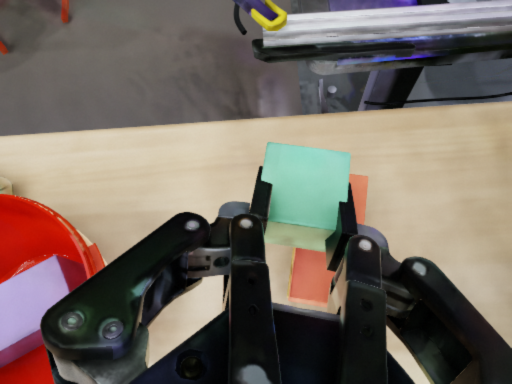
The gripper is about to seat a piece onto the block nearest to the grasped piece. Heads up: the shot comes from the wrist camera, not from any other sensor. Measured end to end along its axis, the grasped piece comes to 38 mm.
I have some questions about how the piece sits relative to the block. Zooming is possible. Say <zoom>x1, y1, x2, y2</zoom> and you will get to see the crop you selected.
<zoom>140, 74, 450, 384</zoom>
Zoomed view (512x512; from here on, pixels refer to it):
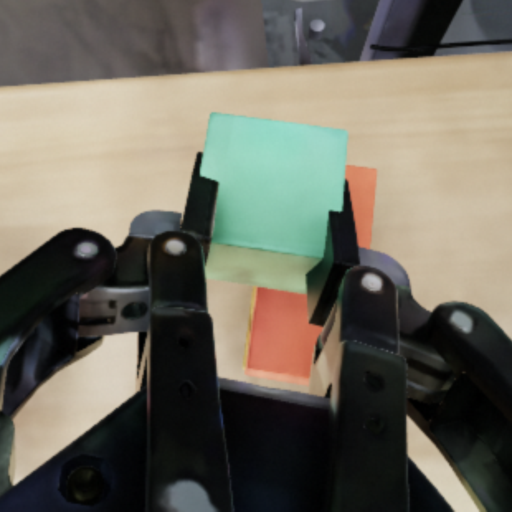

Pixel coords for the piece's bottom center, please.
(255, 229)

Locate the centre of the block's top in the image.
(315, 263)

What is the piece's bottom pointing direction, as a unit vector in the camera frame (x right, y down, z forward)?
[-0.01, 0.36, 0.93]

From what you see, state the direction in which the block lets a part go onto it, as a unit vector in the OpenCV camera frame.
[0.05, 0.34, 0.94]

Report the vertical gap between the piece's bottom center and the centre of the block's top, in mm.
26.7 mm

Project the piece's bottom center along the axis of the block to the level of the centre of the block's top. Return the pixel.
(252, 251)

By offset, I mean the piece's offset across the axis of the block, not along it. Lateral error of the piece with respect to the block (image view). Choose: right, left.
Left

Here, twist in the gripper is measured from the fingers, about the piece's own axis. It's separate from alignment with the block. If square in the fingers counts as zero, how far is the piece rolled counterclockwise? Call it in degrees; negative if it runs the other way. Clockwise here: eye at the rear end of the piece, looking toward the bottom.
1

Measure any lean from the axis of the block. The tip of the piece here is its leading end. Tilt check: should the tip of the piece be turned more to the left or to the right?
right

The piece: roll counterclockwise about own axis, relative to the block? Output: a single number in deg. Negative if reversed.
1

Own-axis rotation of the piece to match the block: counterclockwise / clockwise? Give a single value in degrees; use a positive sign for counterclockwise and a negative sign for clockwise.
-1

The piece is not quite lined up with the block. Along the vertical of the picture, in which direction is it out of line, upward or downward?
Upward
